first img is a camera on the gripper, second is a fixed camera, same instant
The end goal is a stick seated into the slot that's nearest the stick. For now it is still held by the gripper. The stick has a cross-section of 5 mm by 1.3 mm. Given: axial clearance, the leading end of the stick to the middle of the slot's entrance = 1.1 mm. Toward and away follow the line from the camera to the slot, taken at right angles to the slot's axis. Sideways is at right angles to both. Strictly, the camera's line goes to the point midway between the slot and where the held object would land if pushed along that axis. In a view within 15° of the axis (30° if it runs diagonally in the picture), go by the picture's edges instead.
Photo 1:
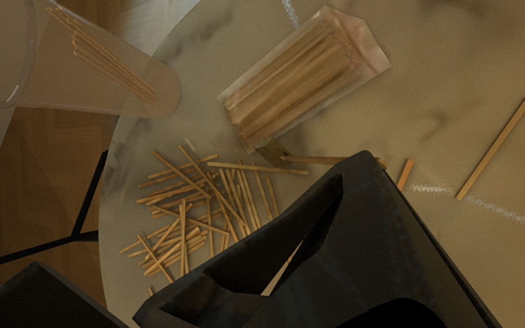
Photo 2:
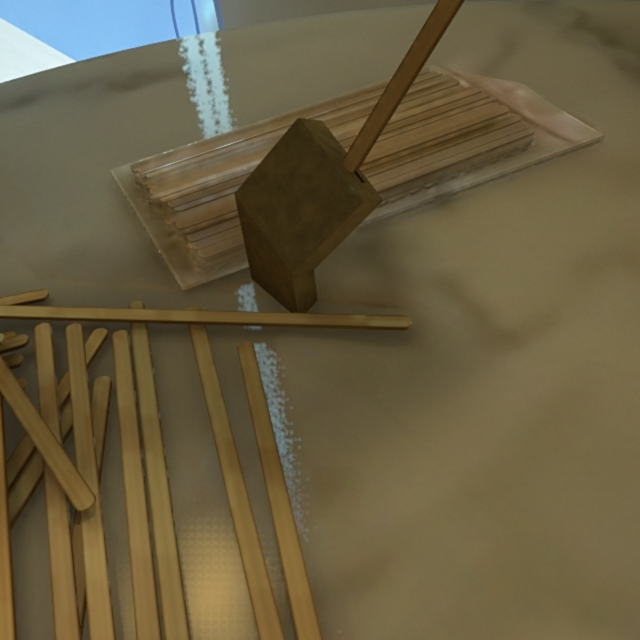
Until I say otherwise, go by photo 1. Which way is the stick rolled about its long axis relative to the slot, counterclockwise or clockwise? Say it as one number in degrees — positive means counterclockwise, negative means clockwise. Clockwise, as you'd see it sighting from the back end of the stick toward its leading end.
0
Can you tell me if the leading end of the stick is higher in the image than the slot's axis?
No
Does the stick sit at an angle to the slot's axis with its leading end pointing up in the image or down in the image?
Up
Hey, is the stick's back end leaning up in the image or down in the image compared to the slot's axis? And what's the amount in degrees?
Down, 2°
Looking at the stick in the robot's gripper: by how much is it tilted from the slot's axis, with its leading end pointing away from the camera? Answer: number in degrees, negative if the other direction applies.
13
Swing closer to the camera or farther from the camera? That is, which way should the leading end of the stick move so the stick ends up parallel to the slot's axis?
Closer
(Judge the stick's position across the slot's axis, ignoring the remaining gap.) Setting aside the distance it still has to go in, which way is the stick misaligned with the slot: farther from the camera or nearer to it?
Nearer
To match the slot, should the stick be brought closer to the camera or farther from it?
Farther
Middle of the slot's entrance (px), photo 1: [286, 154]
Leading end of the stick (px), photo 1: [282, 158]
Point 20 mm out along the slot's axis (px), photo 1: [296, 152]
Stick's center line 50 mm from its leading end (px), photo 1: [300, 159]
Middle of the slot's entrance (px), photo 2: [357, 175]
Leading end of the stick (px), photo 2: [347, 169]
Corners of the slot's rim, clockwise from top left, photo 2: [349, 167], [353, 167], [365, 182], [362, 182]
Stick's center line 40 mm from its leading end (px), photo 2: [428, 38]
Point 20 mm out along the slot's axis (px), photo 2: [407, 122]
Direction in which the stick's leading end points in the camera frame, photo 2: [-0.45, 0.63, 0.63]
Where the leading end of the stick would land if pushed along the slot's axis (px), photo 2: [345, 171]
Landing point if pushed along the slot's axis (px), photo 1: [281, 158]
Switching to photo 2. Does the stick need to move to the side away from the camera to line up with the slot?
Yes
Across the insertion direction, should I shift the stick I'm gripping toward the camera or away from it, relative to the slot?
I should shift it away from the camera.
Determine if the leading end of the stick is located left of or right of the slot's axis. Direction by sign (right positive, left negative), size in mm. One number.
-3
